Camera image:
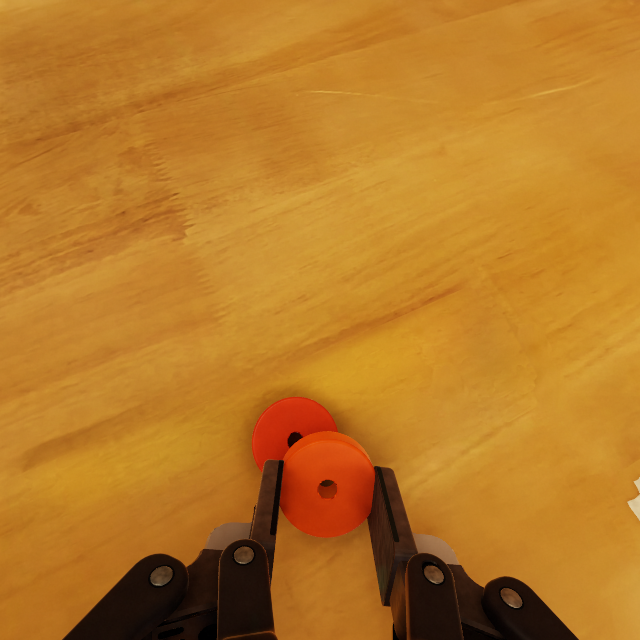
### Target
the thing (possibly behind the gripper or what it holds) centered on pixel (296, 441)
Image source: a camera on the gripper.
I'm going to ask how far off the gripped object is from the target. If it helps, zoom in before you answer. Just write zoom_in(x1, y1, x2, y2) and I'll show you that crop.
zoom_in(240, 380, 500, 640)
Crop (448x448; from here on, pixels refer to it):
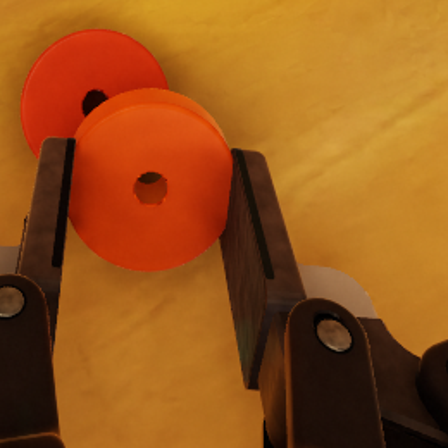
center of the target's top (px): (96, 105)
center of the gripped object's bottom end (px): (148, 167)
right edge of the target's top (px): (172, 105)
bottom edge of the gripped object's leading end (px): (146, 247)
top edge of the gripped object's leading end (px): (149, 87)
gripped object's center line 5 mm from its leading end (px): (149, 178)
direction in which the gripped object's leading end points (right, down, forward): [-0.05, -0.05, 1.00]
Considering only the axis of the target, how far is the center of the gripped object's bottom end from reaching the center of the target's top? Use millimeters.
Hard to tell when looking along the axis: about 2 to 20 mm. A side view would help.
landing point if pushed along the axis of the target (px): (141, 162)
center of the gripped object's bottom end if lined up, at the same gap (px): (100, 106)
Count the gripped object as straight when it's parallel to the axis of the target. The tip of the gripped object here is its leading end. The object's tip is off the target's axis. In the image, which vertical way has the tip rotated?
Up
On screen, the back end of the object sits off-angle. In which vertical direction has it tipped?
Down
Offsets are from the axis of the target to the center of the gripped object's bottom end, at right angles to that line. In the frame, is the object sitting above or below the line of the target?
Below
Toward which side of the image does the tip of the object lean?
Right
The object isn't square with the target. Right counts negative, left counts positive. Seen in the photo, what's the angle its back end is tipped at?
4.5°
